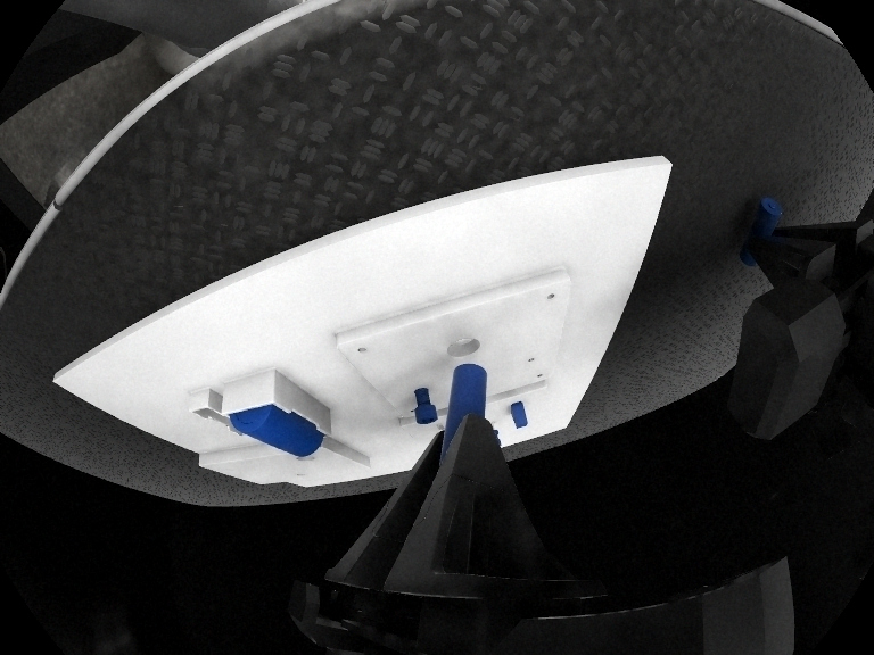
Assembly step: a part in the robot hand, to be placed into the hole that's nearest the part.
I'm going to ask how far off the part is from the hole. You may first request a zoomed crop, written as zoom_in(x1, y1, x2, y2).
zoom_in(380, 300, 540, 460)
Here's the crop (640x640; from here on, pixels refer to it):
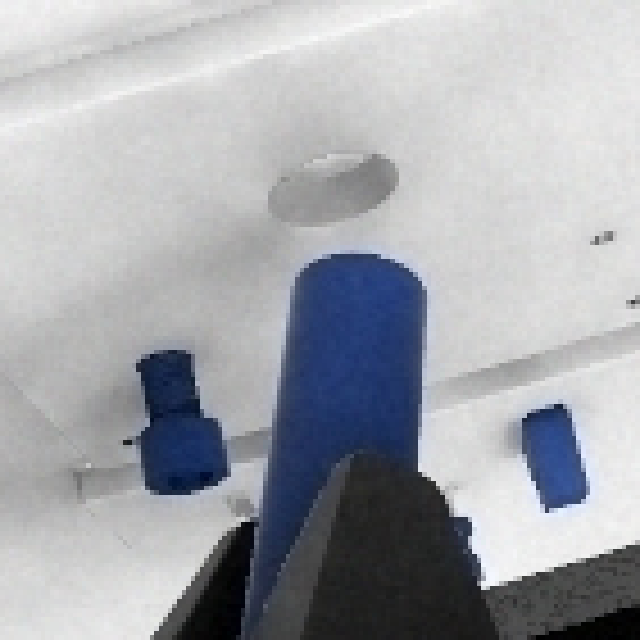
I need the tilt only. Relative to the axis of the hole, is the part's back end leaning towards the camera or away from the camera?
towards
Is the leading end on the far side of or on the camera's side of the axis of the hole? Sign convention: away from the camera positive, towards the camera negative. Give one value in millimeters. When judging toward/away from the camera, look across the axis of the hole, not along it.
-6.1
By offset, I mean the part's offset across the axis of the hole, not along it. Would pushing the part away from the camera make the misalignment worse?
No
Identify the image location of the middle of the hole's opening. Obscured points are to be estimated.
(333, 191)
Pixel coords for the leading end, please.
(359, 295)
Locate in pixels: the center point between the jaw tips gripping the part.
(329, 495)
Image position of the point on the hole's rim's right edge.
(399, 173)
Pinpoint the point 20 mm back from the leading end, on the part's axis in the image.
(345, 435)
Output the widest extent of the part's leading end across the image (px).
136 px
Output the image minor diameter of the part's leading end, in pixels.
88 px
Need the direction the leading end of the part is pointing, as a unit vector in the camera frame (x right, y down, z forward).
[0.14, -0.67, 0.73]
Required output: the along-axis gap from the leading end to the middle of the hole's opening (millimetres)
17.7 mm
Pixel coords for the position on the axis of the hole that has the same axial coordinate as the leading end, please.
(367, 314)
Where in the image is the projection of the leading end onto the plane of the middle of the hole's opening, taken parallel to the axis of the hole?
(325, 169)
